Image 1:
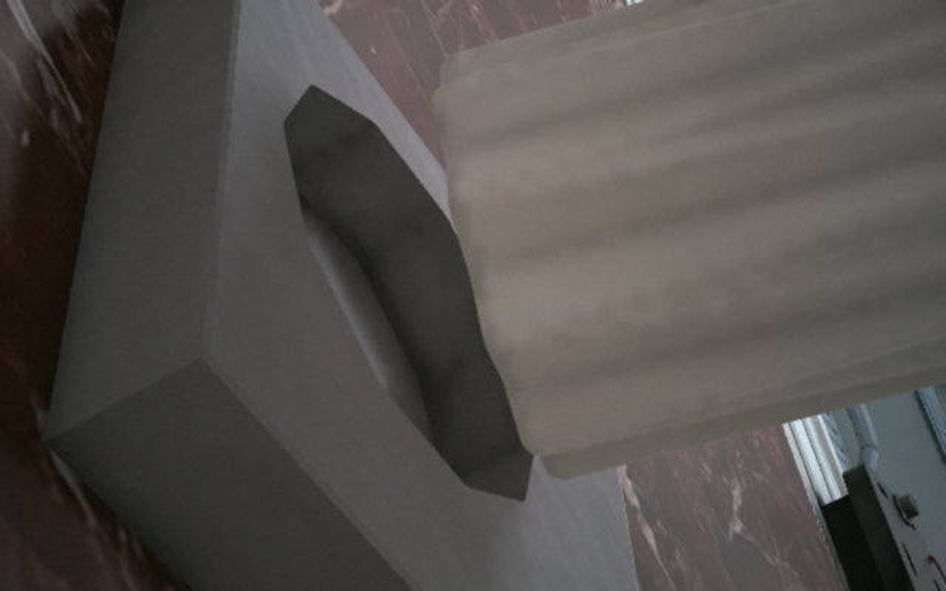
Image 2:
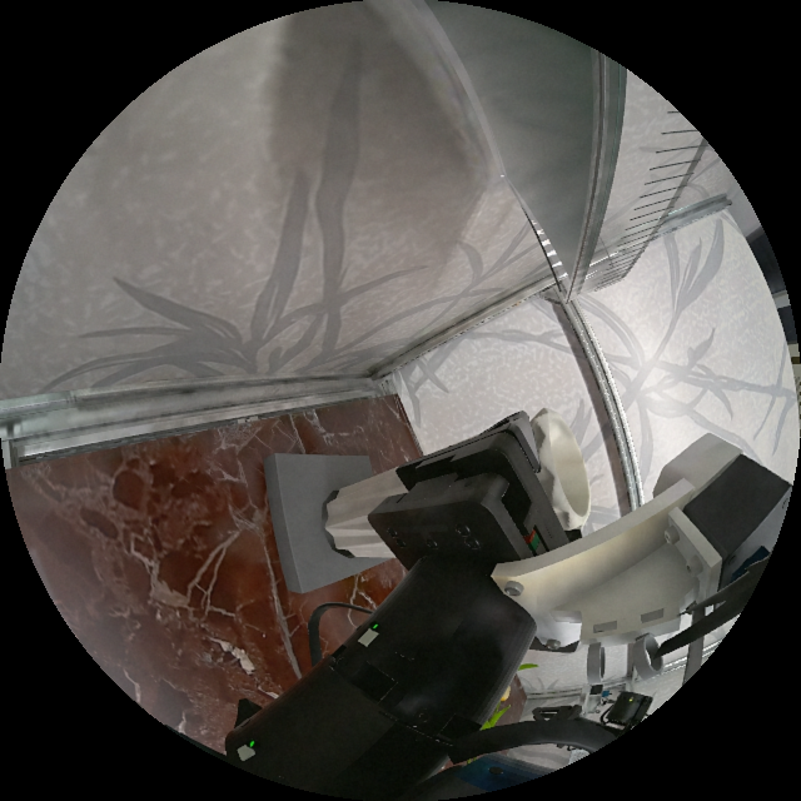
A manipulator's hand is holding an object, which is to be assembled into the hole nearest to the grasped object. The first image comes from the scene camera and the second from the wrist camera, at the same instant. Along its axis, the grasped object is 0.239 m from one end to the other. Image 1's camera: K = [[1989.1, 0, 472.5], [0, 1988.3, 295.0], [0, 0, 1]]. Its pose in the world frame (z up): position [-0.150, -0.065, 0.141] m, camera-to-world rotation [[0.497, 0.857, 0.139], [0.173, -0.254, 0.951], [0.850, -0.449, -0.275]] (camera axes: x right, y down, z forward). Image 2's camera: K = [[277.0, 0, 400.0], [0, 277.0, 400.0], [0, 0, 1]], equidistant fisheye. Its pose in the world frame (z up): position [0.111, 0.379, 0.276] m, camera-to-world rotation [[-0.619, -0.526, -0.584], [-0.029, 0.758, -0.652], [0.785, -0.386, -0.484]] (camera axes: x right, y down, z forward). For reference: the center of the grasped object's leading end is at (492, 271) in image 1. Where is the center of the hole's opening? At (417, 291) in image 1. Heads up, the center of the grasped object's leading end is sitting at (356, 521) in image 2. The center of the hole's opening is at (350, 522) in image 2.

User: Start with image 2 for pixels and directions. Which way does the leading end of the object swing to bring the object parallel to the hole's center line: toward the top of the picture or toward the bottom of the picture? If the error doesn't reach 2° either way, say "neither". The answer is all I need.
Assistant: neither
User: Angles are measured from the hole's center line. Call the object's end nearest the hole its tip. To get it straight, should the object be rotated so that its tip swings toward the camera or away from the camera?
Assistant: Toward the camera
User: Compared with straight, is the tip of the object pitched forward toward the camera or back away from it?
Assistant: The tip is pitched back away from the camera.
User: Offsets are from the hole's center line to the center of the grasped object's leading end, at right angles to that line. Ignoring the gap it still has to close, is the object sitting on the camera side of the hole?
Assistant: Yes
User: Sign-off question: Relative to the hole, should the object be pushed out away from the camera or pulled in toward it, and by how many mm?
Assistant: Out away from the camera, 3.7 mm
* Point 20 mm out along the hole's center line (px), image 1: (507, 243)
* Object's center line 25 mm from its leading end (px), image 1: (620, 237)
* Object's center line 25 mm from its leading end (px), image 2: (367, 519)
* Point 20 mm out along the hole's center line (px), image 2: (362, 520)
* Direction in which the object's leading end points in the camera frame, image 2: [-0.61, 0.42, 0.67]
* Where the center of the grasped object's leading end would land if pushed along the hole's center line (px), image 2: (348, 522)
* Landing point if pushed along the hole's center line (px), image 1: (427, 305)
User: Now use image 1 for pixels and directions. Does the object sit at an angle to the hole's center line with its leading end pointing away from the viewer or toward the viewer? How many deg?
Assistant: 8° toward
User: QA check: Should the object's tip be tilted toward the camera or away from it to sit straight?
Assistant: The tip should be tilted 8° away from the camera.
